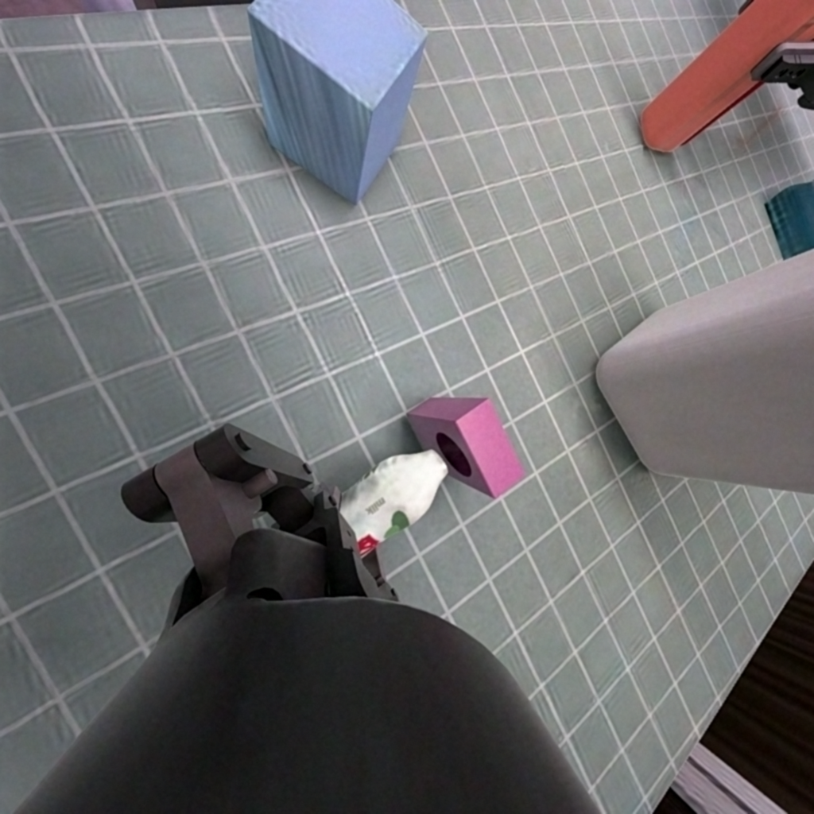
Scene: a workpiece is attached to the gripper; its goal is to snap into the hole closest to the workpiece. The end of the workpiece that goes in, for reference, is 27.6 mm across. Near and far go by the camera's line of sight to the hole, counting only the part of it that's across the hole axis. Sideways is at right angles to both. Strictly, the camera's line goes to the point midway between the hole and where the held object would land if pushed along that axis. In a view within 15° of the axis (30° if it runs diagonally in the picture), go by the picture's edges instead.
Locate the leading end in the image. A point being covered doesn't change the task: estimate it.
(440,460)

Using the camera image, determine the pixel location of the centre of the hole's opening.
(452,454)

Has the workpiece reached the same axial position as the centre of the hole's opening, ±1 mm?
no

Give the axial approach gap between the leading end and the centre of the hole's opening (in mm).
6.1

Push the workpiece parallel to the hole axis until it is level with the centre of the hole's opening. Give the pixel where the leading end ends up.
(447,454)

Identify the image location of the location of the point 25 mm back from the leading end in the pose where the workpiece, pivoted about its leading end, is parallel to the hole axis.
(407,484)

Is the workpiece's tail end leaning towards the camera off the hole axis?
no

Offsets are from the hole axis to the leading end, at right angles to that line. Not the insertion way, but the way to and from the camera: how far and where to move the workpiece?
8.0 mm closer to the camera

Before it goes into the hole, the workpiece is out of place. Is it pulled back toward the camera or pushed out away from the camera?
Pushed out

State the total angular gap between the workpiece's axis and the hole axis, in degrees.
4
